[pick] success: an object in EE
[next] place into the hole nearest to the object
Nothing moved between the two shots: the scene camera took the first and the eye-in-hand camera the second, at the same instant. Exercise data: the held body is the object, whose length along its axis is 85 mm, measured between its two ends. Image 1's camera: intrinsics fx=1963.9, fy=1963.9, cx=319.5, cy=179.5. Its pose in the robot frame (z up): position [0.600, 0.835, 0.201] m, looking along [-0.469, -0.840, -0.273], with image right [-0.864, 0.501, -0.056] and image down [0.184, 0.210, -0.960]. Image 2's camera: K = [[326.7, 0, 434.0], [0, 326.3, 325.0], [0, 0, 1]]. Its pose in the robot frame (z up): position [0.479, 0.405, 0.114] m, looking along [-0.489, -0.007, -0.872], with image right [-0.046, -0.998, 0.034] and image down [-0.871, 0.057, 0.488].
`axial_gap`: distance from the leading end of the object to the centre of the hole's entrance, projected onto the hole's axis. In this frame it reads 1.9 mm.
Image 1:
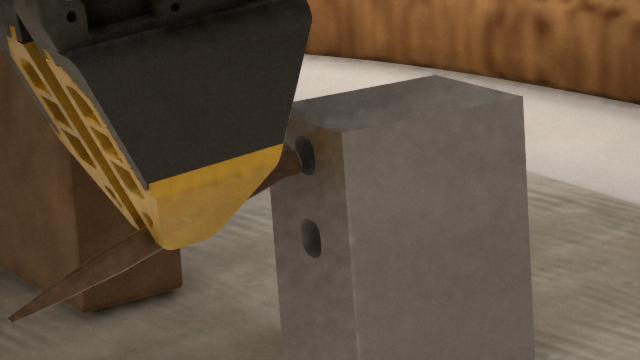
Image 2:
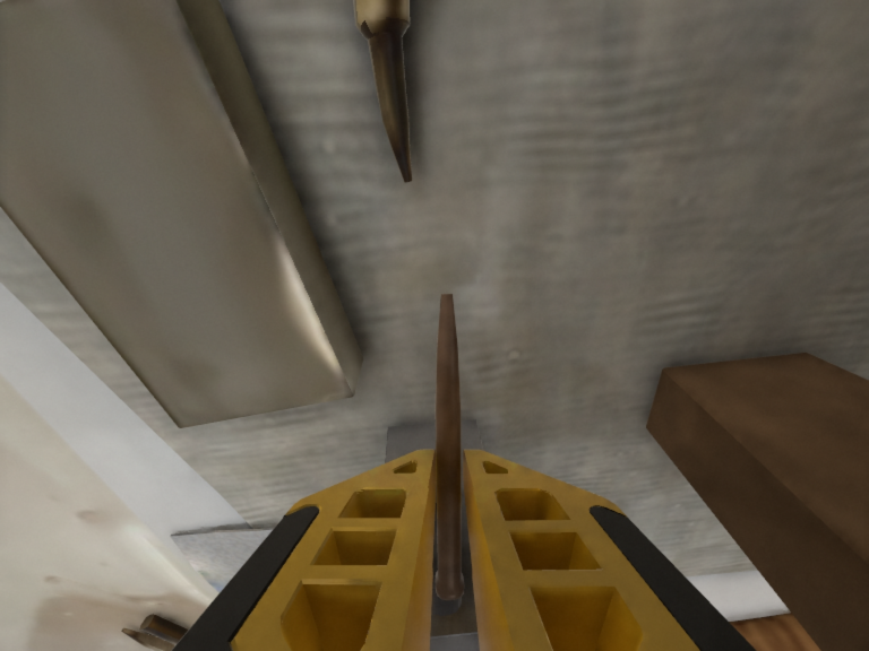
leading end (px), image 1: (295, 156)
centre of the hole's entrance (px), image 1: (305, 155)
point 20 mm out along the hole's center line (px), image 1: (236, 169)
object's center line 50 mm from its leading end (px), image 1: (130, 250)
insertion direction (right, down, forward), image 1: [0.86, -0.18, 0.47]
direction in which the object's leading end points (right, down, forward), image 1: [0.82, -0.48, 0.32]
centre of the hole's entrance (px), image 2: (443, 593)
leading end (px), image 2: (449, 588)
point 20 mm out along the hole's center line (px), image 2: (441, 557)
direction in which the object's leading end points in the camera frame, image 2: [0.02, 0.98, 0.18]
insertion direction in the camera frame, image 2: [0.05, 0.87, 0.49]
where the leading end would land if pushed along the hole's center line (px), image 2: (449, 592)
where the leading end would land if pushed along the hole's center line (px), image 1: (301, 155)

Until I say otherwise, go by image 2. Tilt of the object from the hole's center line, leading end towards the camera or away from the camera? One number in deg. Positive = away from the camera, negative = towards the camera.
-19

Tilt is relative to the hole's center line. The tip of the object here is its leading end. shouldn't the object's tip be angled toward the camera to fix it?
no

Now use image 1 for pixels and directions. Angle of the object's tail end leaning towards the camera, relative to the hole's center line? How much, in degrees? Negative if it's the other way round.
-8

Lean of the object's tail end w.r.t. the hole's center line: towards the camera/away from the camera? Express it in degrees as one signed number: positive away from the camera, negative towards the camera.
+8

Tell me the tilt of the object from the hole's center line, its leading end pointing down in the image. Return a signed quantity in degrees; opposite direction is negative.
-17

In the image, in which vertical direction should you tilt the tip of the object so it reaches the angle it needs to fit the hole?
Down
